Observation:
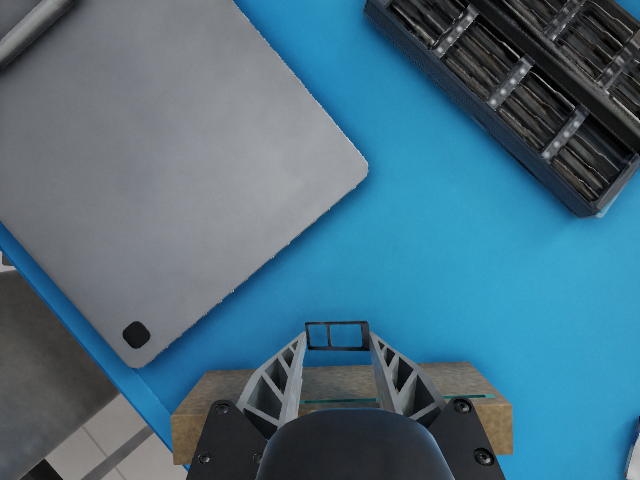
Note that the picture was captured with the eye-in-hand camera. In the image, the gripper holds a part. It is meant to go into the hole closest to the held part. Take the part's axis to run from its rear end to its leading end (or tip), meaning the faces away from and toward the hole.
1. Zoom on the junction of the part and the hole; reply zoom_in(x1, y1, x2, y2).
zoom_in(280, 300, 410, 430)
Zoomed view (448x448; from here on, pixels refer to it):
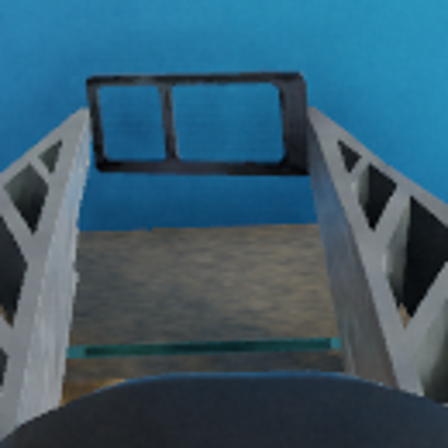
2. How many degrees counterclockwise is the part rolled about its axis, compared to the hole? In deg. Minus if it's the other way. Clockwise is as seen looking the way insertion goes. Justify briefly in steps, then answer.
Across its leading end, its midline runs from [96, 171] to [312, 175]
Matched to the hole, that would run from [93, 178] to [312, 168]
So it's rolled about 10° clockwise
Answer: -10
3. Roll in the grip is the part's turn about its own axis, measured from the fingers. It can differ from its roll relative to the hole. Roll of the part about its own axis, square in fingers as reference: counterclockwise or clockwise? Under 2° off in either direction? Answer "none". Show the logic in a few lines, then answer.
Across its leading end, its midline runs from [96, 171] to [312, 175]
Square in the fingers, that would run from [93, 177] to [312, 168]
So it's rolled about 9° clockwise
Answer: Clockwise
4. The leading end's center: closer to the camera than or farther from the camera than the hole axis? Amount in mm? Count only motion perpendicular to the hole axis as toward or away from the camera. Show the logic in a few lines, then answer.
Leading end at [202, 173], hole at [207, 347]
Gap along the axis ≈ 18.6 mm
Pushed straight in, it lands at [208, 303]
Its miss has a component of 43.9 px farther from the camera
Scale that way ≈ 3.34 px/mm
Offset = 43.9 / 3.34 = 13.1 mm
Answer: Farther, 13.1 mm
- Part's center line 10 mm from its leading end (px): [199, 102]
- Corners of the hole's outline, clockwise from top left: [84, 346], [330, 338], [332, 348], [83, 356]
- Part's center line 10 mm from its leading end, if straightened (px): [199, 102]
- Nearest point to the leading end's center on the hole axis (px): [201, 207]
